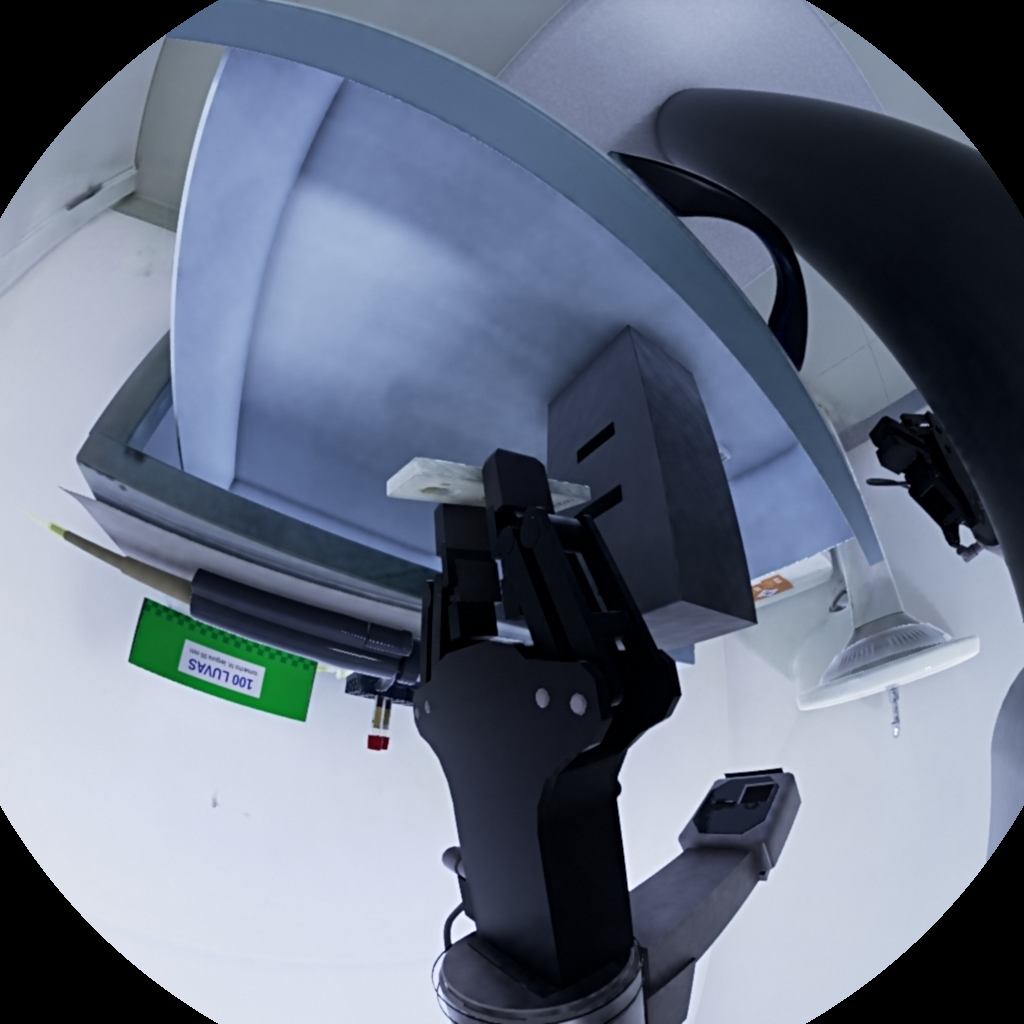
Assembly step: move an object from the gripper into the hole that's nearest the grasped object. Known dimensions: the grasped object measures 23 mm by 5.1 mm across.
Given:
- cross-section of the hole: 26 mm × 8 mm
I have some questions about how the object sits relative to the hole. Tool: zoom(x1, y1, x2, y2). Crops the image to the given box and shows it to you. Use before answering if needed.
zoom(370, 300, 710, 640)
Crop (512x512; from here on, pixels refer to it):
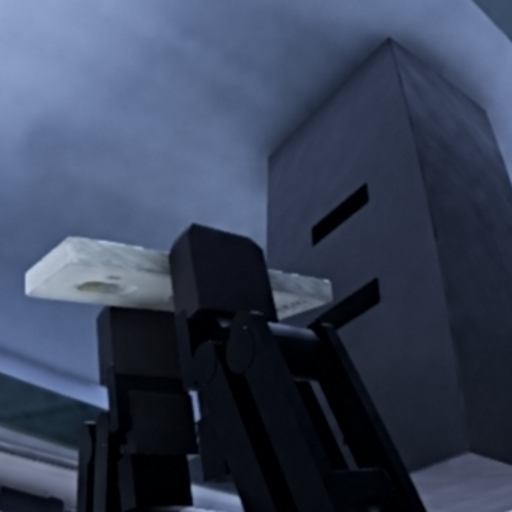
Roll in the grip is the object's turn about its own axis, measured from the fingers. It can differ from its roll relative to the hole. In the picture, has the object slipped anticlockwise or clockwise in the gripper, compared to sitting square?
clockwise
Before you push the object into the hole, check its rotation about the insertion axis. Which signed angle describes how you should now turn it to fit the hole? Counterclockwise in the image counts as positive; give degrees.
+11°
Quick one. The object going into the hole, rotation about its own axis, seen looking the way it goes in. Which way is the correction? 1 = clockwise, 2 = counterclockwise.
2
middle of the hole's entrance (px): (345, 311)
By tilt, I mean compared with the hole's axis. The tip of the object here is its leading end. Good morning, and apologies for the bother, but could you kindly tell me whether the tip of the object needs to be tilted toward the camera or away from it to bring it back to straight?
Toward
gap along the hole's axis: 14 mm
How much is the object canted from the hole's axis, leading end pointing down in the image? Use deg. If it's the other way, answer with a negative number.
-11
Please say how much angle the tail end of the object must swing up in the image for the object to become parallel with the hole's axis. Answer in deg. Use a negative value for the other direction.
11
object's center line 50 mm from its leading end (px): (127, 278)
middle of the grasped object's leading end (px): (301, 302)
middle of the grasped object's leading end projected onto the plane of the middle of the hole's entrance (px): (343, 321)
